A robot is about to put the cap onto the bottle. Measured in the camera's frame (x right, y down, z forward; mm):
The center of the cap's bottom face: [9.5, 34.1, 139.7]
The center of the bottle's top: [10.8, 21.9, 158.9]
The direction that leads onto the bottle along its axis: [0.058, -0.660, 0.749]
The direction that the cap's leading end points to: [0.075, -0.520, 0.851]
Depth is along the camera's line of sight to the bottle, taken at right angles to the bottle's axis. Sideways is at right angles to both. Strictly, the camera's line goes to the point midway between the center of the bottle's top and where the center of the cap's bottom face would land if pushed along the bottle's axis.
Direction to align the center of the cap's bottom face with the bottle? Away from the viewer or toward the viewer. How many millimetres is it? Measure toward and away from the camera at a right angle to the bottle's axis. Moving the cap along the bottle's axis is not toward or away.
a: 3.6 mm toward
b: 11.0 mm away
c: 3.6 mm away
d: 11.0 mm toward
c

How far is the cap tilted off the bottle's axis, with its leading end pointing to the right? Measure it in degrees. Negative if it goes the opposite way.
1

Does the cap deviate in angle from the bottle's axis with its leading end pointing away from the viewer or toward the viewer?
away
